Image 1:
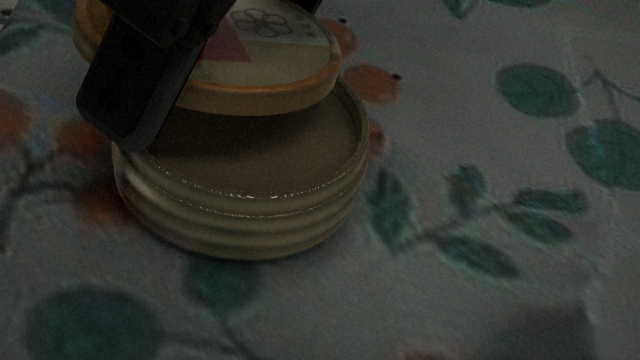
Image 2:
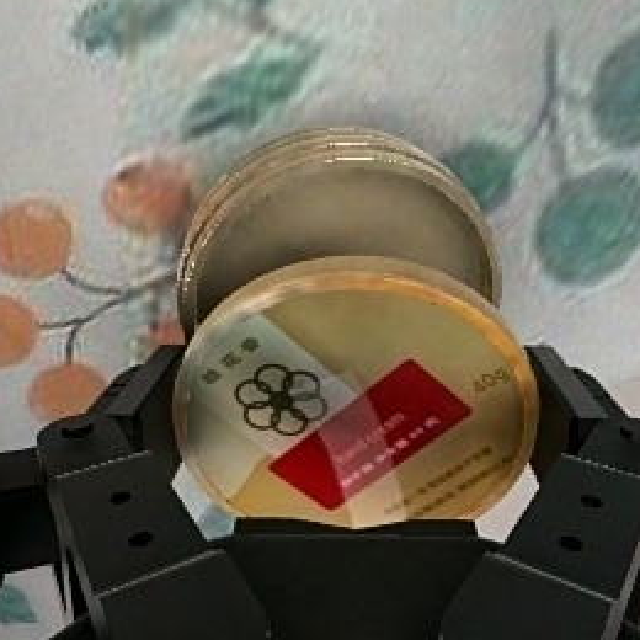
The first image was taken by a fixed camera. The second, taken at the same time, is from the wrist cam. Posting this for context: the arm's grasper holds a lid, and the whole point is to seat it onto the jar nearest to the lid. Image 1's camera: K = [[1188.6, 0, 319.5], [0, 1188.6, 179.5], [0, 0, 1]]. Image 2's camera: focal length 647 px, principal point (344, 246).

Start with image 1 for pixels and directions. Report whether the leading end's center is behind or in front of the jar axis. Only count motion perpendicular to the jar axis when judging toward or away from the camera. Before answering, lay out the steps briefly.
Image 1: leading end at (206, 49), jar at (245, 110)
Image 2: leading end at (355, 408), jar at (348, 312)
Let g be the gap along the axis, d the offset away from image 1's camera, and s the offset to the right in image 1
s ≈ -13.3 mm
In image 1 it looks 15.3 mm out along the axis: 0.78 g + 0.62 d + 0.02 s = 15.3
In image 2 it looks -5.6 mm across the axis (right is positive): -0.98 d - 0.18 s = -5.6
Solving: g = 13.5 mm, d = 8.2 mm
Answer: behind
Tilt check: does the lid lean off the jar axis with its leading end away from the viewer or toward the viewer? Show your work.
Leading end at (206, 49)
10 mm back along its center line: (212, 16)
If it were straight, that would be at (209, 19)
The difference has a component of 3.9 px away from the viewer
At about 2.08 px/mm, that's 3.9 / 2.08 = 1.9 mm
Its rear end leans asin(1.9 / 10) = 11° that way, so its leading end points toward the viewer
Answer: toward
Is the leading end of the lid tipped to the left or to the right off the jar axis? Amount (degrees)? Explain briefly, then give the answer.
Leading end at (206, 49)
10 mm back along its center line: (212, 16)
If it were straight, that would be at (209, 19)
The difference has a component of 2.3 px to the right
At about 3.66 px/mm, that's 2.3 / 3.66 = 0.6 mm
Its rear end leans asin(0.6 / 10) = 3° that way, so its leading end points to the left
Answer: 3° left
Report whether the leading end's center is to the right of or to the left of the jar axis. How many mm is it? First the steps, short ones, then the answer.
Leading end at (206, 49), jar at (245, 110)
Gap along the axis ≈ 13.4 mm
Pushed straight on, it lands at (201, 87)
Its miss has a component of 46.7 px to the left
Scale that way ≈ 3.52 px/mm
Offset = 46.7 / 3.52 = 13.3 mm
Answer: 13.3 mm left
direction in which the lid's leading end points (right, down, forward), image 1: [-0.22, 0.84, 0.50]
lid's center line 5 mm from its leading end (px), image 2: (355, 425)
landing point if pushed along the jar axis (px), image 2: (343, 370)
